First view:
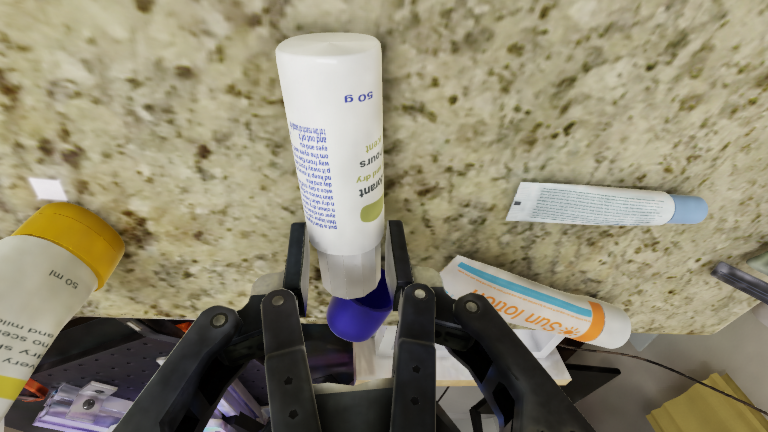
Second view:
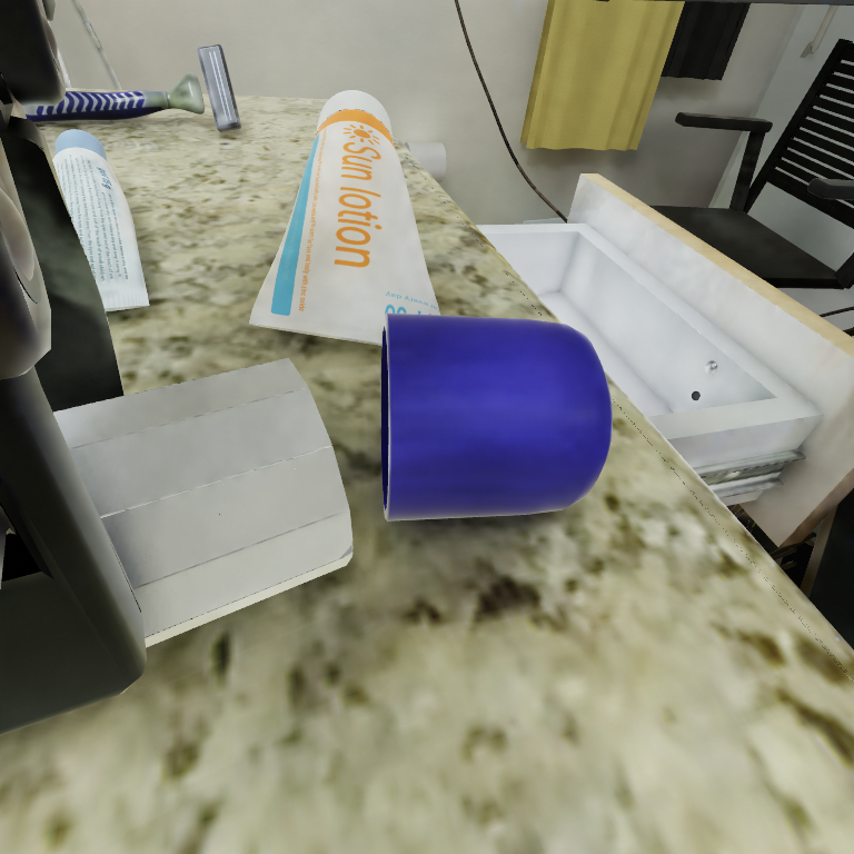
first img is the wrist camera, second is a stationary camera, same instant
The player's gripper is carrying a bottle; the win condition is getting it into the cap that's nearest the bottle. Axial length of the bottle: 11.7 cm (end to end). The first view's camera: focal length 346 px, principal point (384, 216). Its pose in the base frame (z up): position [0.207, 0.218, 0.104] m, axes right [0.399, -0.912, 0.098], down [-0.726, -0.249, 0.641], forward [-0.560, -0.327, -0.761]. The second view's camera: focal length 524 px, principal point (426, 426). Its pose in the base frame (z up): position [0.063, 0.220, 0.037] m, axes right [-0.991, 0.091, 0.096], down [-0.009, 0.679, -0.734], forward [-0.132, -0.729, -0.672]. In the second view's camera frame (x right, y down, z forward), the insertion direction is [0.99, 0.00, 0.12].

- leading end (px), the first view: (351, 275)
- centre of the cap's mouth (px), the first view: (371, 285)
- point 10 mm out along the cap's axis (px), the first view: (377, 274)
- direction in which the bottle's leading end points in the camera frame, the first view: [0.00, 0.78, 0.62]
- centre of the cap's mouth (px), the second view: (384, 418)
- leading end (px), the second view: (312, 461)
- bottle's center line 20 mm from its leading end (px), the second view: (171, 507)
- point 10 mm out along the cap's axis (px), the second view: (330, 418)
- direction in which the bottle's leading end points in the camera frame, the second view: [0.87, -0.28, 0.40]
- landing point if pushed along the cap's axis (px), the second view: (389, 460)
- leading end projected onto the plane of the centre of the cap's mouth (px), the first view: (344, 288)

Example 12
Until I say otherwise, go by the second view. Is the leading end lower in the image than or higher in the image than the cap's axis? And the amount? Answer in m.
lower, 0.007 m

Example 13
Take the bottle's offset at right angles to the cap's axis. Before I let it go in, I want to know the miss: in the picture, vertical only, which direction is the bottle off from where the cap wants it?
Down

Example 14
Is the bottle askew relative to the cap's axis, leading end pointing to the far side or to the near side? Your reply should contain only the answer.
far side

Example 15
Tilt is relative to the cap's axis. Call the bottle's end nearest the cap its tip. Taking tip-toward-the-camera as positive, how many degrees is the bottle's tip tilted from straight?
-17 degrees

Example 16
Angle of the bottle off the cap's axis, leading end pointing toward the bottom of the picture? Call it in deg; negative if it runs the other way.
-17

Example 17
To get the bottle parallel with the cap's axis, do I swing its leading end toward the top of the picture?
no

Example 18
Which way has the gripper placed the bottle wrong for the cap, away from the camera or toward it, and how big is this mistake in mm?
Toward the camera, 17 mm.

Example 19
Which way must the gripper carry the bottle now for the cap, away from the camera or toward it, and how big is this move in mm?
Away from the camera, 17 mm.

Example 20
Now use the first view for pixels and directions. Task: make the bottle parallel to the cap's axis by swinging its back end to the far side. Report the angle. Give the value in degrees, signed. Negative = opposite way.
10

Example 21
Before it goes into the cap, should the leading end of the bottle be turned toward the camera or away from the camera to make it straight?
toward
